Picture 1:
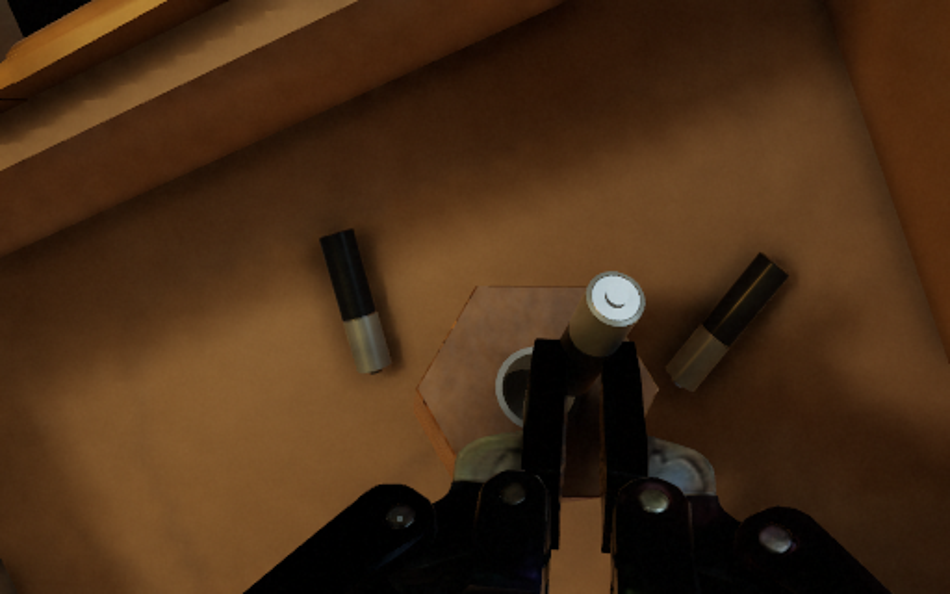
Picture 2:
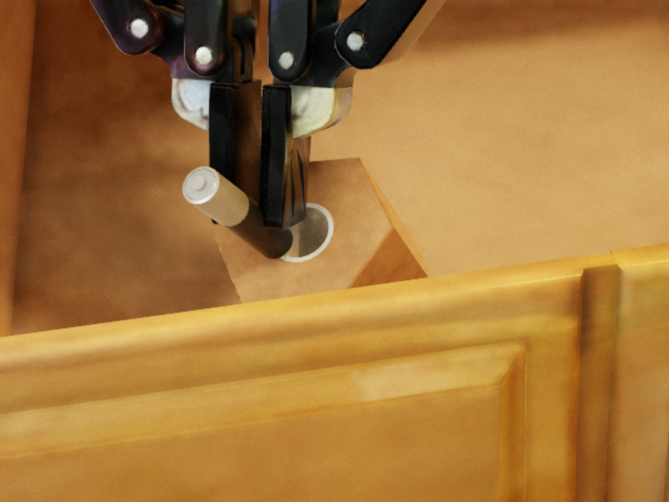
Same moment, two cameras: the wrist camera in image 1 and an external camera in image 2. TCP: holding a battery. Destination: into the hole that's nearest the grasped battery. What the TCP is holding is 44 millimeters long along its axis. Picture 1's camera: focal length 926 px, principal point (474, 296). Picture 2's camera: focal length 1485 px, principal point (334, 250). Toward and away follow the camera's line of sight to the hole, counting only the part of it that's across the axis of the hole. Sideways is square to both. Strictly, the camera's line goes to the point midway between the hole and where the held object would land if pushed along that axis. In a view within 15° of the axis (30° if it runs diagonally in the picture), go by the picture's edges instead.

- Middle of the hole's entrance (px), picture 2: (301, 232)
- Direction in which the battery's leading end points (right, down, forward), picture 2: [0.41, 0.33, 0.85]
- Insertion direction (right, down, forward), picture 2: [0.37, 0.48, 0.80]
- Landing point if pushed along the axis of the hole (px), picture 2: (277, 243)
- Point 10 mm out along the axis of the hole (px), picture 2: (287, 213)
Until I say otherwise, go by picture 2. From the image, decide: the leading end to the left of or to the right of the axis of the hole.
Left
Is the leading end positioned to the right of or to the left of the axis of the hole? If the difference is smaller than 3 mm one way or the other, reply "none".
Left
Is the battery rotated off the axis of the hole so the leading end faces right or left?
Right
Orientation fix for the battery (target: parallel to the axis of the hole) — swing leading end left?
Yes
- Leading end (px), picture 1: (569, 374)
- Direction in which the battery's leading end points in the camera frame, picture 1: [-0.10, 0.39, 0.92]
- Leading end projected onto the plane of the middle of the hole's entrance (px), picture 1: (568, 374)
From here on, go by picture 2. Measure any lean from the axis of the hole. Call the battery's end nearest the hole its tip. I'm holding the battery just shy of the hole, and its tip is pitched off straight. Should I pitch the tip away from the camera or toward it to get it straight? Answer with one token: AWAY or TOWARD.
TOWARD
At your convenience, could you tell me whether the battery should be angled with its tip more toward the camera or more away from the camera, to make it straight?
Toward
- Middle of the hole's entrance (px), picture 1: (538, 388)
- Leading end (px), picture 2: (276, 242)
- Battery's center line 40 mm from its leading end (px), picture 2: (205, 187)
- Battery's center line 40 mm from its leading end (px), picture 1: (612, 304)
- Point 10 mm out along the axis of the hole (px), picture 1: (545, 381)
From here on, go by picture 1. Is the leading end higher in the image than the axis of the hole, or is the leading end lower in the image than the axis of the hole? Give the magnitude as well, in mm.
Higher, 3 mm
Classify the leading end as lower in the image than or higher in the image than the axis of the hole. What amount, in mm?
Higher, 3 mm
